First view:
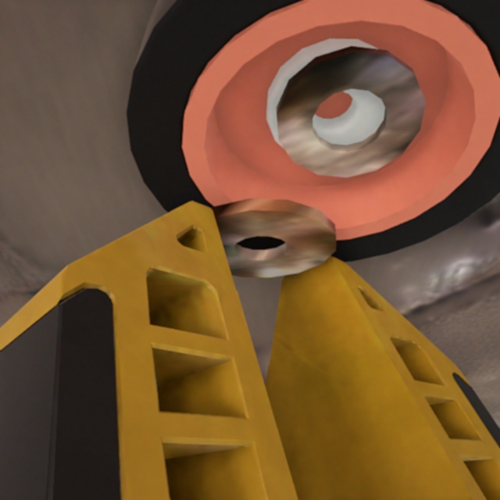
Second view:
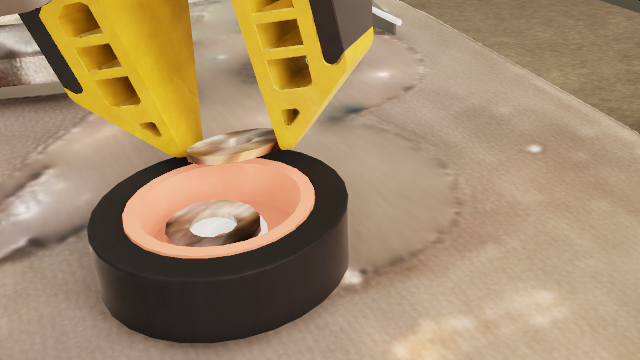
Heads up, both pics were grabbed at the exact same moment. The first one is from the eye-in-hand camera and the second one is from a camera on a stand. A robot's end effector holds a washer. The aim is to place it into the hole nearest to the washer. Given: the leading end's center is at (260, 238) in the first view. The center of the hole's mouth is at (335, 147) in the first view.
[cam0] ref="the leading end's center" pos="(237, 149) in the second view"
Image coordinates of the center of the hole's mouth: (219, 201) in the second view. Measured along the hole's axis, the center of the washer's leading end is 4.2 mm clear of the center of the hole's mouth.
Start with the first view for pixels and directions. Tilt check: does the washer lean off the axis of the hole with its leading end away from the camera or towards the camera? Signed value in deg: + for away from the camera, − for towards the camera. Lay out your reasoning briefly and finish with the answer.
Leading end at (260, 238)
10 mm back along its center line: (262, 285)
If it were straight, that would be at (261, 278)
The difference has a component of 8.0 px away from the camera
At about 3.19 px/mm, that's 8.0 / 3.19 = 2.5 mm
Its back end leans asin(2.5 / 10) = 14° that way, so its leading end points towards the camera
=> -14
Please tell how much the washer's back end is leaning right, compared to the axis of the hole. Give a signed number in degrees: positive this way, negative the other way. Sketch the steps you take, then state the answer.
Leading end at (260, 238)
10 mm back along its center line: (262, 285)
If it were straight, that would be at (261, 278)
The difference has a component of 0.6 px left
At about 5.32 px/mm, that's 0.6 / 5.32 = 0.1 mm
Its back end leans asin(0.1 / 10) = 1° that way, so its leading end points right
=> -1
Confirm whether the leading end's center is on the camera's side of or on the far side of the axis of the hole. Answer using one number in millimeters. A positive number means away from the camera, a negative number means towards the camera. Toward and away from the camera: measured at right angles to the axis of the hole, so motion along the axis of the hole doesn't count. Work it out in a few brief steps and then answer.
The first view: leading end at (260, 238), hole at (335, 147)
The second view: leading end at (237, 149), hole at (219, 201)
Let g be the gap along the axis, d the offset away from the first view's camera, and s the offset to the right in the first view
s ≈ -15.1 mm
In the first view it looks 14.3 mm out along the axis: 0.62 g + 0.77 d + 0.11 s = 14.3
In the second view it looks 14.7 mm out along the axis: 0.86 g + 0.47 d - 0.2 s = 14.7
Solving: g = 4.0 mm, d = 17.5 mm
=> 17.5
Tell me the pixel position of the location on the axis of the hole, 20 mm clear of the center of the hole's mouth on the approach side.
(350, 232)
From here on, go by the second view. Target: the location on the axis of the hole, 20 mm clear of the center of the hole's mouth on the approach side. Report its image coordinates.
(211, 135)
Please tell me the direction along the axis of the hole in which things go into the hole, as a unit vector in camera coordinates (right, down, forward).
[0.04, 0.87, 0.49]
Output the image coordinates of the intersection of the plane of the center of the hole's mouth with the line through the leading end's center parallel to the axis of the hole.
(238, 161)
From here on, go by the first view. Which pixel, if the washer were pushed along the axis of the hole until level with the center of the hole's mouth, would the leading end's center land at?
(260, 223)
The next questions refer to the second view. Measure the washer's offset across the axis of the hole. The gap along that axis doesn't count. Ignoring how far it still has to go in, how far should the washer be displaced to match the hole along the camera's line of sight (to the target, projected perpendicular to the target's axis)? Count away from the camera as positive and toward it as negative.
-22.0 mm
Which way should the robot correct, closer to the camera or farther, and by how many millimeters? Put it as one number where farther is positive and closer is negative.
-22.0 mm
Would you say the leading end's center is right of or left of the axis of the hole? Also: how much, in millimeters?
right, 6.6 mm
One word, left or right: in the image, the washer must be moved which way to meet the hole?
left
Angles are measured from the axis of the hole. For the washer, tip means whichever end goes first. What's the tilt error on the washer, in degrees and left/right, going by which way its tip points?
5° right
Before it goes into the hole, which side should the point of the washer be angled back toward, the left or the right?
It should be angled back toward the left.
